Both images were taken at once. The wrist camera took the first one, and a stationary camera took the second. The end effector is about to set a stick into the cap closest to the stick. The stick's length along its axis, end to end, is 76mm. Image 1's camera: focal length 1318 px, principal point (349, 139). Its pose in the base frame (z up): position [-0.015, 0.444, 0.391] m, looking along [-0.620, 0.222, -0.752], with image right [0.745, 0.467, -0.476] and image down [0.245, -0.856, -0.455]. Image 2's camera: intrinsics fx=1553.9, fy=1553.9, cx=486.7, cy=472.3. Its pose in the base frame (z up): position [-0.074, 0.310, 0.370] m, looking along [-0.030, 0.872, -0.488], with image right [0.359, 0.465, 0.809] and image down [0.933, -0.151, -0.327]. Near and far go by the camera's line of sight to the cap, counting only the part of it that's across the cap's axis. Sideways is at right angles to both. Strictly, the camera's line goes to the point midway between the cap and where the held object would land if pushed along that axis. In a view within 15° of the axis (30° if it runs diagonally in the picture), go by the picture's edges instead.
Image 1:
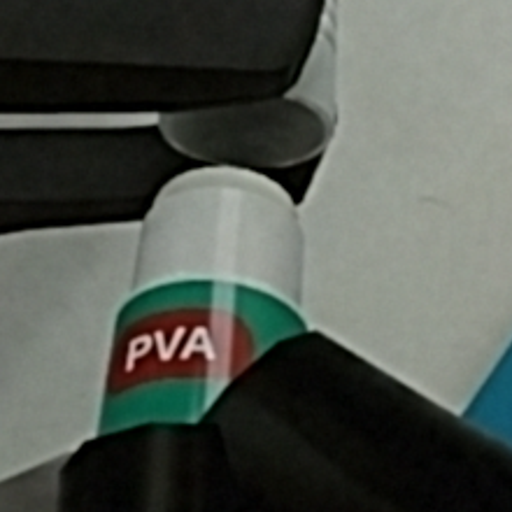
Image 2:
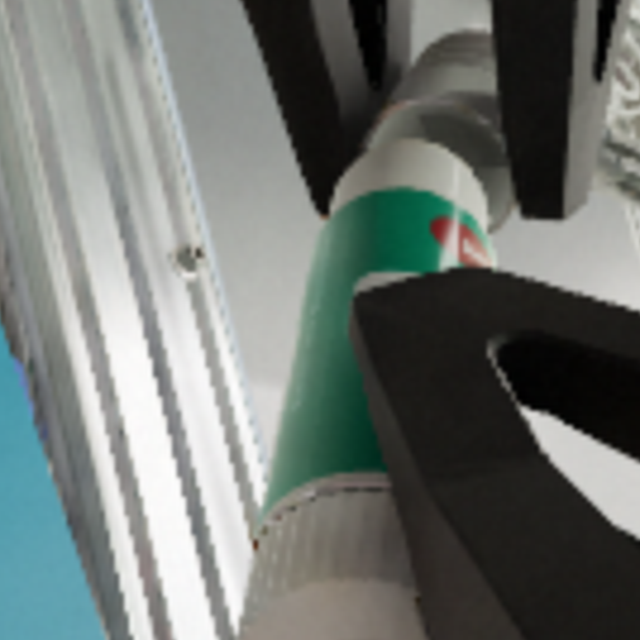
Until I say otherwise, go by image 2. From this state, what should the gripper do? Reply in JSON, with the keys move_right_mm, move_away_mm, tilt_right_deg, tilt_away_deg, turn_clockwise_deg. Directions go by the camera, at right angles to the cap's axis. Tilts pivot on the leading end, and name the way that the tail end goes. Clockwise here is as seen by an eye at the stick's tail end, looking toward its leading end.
{"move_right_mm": 1.2, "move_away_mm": 1.3, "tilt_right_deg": -12, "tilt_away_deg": 9, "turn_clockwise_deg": 0}
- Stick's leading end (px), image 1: (226, 211)
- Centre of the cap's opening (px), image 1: (246, 129)
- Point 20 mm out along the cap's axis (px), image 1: (237, 298)
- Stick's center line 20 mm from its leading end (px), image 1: (208, 369)
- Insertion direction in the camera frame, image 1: [0.01, -0.88, 0.47]
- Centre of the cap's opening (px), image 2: (439, 173)
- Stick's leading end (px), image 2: (411, 200)
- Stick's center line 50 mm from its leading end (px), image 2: (383, 466)
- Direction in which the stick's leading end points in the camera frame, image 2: [0.01, -0.60, 0.80]
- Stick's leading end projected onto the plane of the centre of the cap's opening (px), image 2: (436, 159)
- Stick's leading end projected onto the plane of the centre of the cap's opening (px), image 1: (231, 130)
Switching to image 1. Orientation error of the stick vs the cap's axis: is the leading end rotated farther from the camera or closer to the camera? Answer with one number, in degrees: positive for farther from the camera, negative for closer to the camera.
14.4
